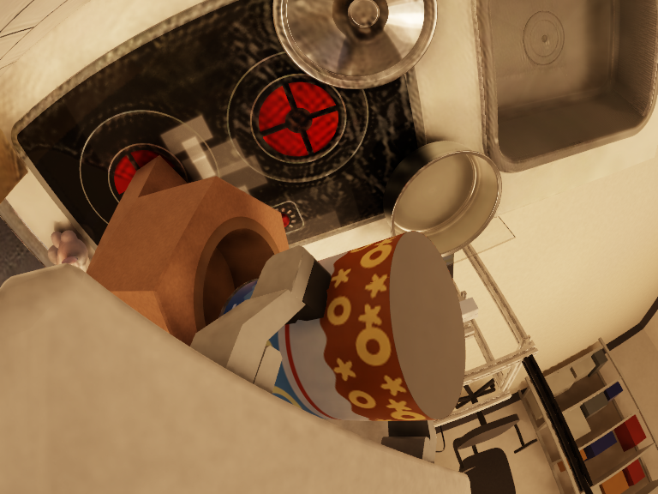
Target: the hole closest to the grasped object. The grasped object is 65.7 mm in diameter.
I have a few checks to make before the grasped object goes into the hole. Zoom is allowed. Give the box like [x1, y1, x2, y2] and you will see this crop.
[110, 104, 500, 494]
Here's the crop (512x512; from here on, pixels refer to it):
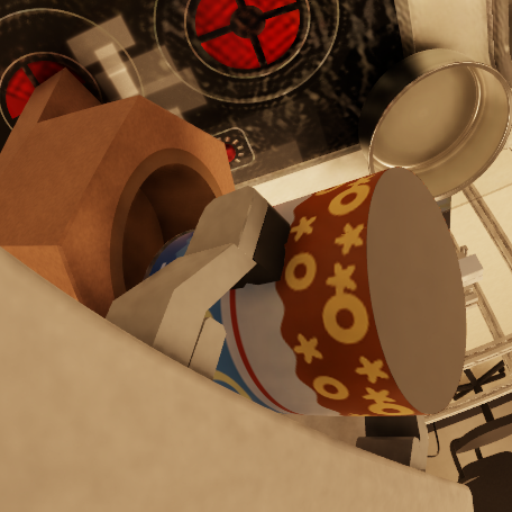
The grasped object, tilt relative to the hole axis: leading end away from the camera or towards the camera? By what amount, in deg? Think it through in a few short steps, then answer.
If it were straight, the grasped object would be seen about 60° from end-on
It's seen about 42° from end-on
Its back end leans 60 - 42 = 18° towards the camera, so its leading end points away from the camera
Answer: away, 18°
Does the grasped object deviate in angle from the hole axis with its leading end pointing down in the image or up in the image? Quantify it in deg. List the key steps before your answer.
Leading end at (214, 318)
50 mm back along its center line: (332, 304)
If it were straight, that would be at (353, 321)
The difference has a component of 20.4 px up in the image
At about 3.27 px/mm, that's 20.4 / 3.27 = 6.2 mm
Its back end leans asin(6.2 / 50) = 7° that way, so its leading end points down in the image
Answer: down, 7°
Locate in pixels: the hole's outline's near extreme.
(122, 250)
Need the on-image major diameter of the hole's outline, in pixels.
190 px
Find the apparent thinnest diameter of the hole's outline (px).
107 px
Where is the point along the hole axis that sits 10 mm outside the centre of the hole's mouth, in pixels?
(208, 258)
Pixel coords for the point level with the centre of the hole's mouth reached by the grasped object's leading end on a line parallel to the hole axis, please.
(186, 317)
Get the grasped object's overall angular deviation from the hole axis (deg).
19°
